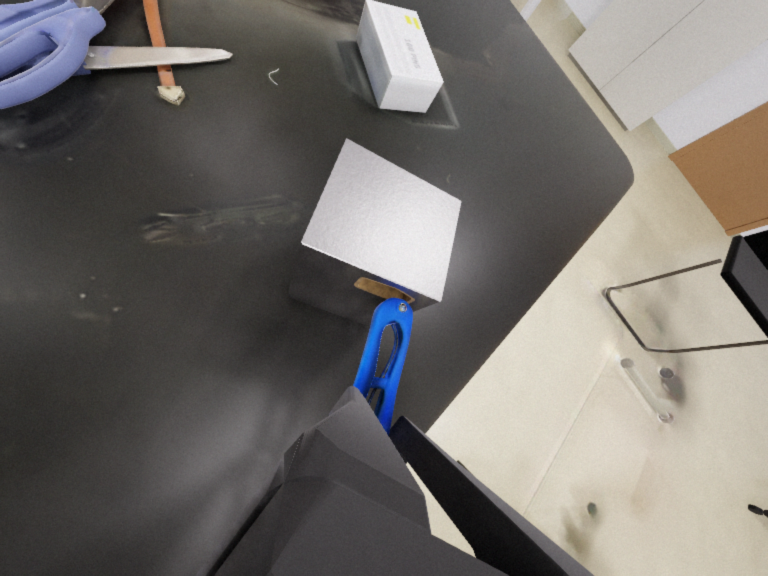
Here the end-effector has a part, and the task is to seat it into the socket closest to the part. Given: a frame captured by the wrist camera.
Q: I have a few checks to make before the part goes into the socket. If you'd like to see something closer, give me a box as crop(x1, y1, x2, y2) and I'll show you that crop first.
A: crop(320, 260, 530, 470)
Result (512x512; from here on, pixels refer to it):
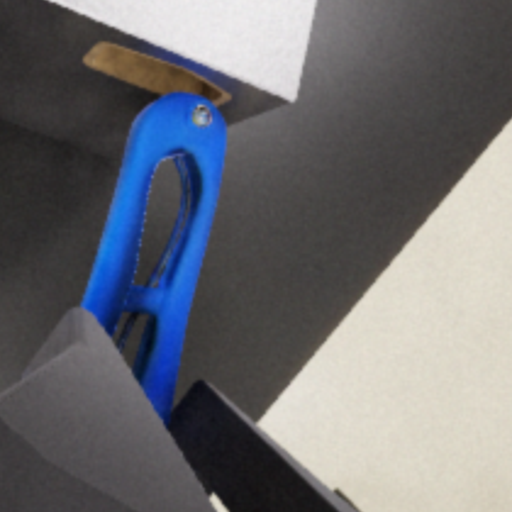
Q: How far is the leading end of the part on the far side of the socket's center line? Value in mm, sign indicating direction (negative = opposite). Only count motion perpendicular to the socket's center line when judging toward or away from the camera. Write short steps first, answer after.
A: Leading end at (191, 97), socket at (159, 77)
Gap along the axis ≈ 1.3 mm
Pushed straight in, it lands at (192, 91)
Its miss has a component of 4.5 px farther from the camera
Scale that way ≈ 1.84 px/mm
Offset = 4.5 / 1.84 = 2.4 mm
Answer: 2.4
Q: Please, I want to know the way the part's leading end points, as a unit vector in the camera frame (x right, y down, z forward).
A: [0.26, -0.91, 0.34]
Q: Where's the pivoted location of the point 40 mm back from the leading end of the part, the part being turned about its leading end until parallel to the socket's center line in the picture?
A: (134, 313)
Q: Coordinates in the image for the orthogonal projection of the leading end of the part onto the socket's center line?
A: (157, 83)
